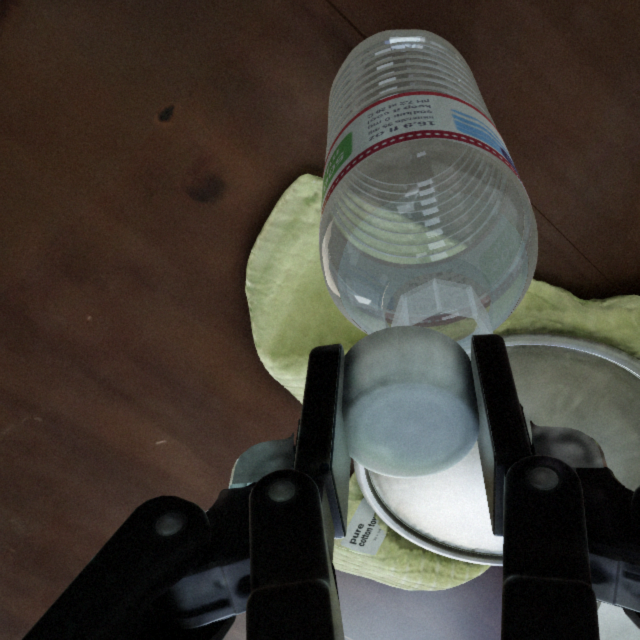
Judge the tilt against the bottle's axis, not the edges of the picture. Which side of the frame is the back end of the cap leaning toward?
Left
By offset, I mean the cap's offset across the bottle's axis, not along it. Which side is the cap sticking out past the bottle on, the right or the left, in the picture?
left
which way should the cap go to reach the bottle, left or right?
right
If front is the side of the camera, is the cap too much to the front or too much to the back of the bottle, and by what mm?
Too much to the front, 6.1 mm.
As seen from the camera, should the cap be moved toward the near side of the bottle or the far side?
far
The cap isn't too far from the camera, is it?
No, it isn't.
